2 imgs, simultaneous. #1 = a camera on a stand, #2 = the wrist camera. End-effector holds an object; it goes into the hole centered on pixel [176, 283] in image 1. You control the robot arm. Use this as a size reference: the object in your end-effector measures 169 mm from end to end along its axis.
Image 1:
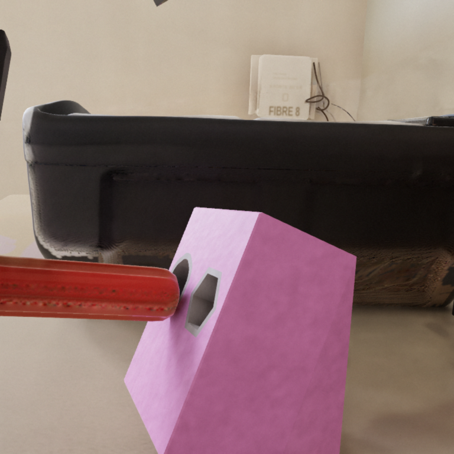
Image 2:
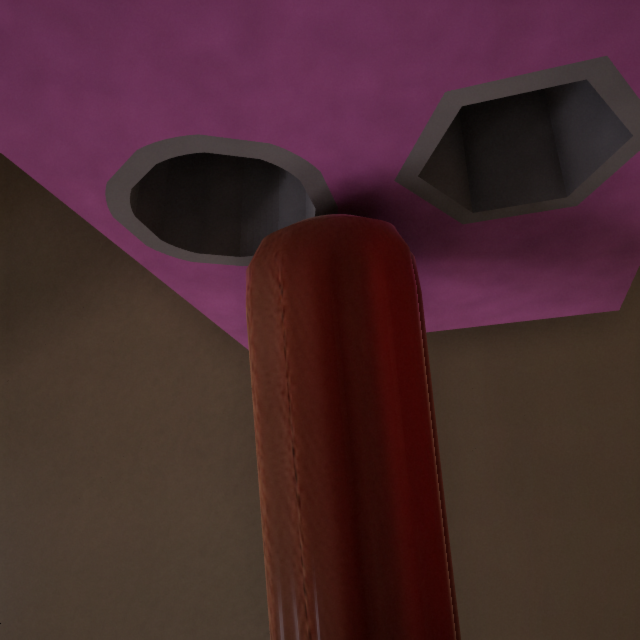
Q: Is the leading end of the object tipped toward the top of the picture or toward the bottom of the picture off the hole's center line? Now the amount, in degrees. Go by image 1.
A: up, 16 degrees
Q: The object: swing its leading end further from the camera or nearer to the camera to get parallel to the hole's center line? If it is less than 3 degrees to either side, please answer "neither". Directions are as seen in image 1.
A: neither
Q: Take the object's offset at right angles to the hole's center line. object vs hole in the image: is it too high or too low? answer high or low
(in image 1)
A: low
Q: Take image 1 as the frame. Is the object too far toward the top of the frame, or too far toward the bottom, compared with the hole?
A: Too far toward the bottom
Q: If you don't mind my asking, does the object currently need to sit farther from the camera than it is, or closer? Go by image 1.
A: farther
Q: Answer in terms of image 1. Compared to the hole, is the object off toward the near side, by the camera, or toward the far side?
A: Toward the near side, 10.2 mm.
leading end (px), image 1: (177, 295)
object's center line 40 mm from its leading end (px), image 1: (52, 289)
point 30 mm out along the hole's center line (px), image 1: (97, 254)
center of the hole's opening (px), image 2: (224, 212)
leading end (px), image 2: (326, 221)
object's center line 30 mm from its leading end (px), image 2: (355, 516)
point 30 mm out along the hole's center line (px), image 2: (205, 509)
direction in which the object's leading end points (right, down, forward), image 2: [-0.09, -0.99, 0.12]
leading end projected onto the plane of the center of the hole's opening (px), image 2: (326, 210)
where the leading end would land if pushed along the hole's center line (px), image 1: (181, 296)
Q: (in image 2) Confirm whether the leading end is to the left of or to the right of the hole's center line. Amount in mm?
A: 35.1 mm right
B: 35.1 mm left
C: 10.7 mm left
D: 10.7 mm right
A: D
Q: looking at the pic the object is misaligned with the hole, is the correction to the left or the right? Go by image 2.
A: to the left
